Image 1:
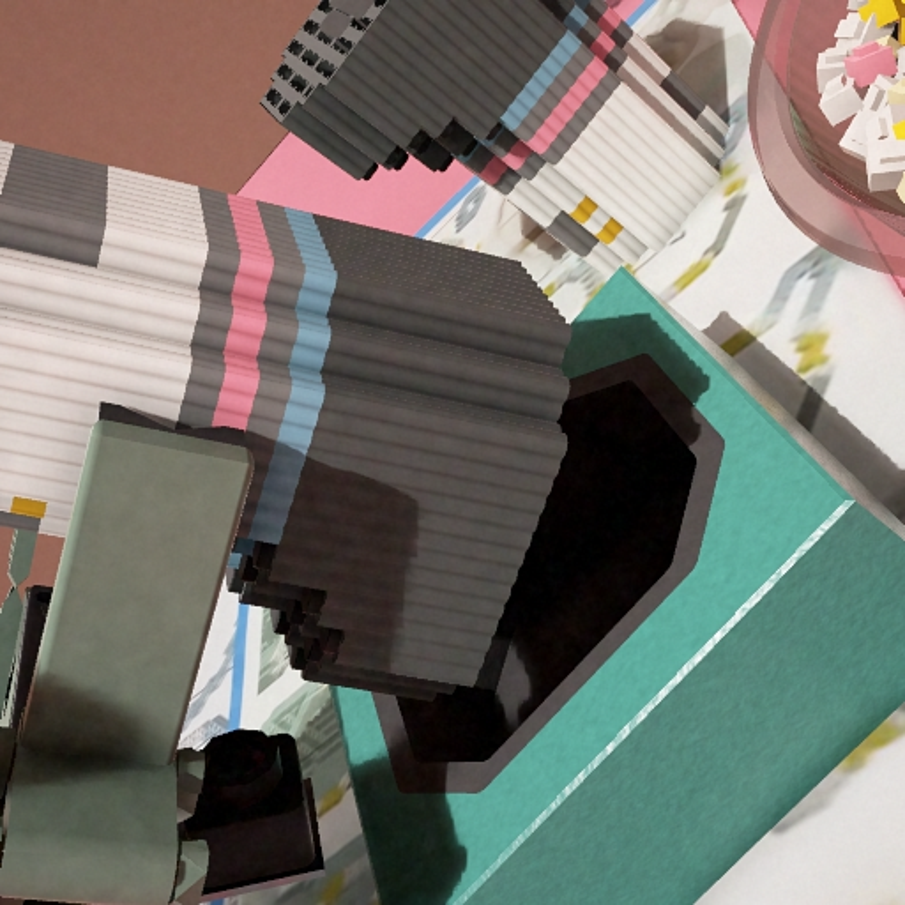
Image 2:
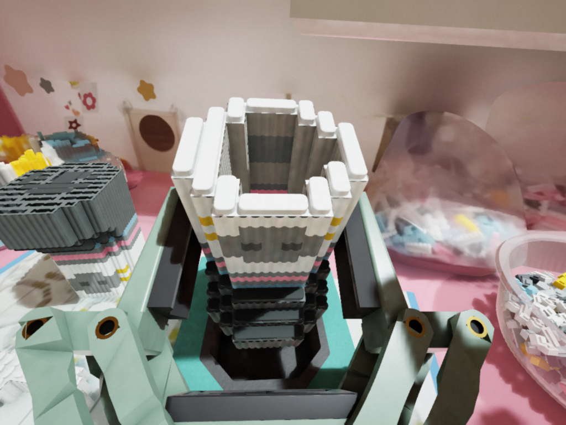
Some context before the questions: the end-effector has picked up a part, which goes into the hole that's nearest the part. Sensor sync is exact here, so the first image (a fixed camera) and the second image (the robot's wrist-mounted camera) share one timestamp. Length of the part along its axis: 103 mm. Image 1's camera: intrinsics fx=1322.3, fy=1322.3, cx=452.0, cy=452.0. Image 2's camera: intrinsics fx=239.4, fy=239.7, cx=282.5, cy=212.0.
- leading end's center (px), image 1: (475, 481)
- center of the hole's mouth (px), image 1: (526, 566)
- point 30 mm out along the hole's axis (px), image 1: (411, 492)
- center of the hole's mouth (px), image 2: (265, 312)
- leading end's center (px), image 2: (267, 280)
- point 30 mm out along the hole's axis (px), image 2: (266, 282)
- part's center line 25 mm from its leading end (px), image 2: (268, 265)
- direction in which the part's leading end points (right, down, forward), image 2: [-0.07, 0.56, 0.83]
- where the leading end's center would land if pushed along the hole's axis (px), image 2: (266, 301)
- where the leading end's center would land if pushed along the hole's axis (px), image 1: (556, 536)
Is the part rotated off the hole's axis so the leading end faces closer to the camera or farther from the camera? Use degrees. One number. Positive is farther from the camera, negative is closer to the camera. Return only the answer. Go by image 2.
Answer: 23
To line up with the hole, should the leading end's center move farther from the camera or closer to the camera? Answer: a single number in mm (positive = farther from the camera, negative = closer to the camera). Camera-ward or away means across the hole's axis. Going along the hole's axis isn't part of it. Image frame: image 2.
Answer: -8.9
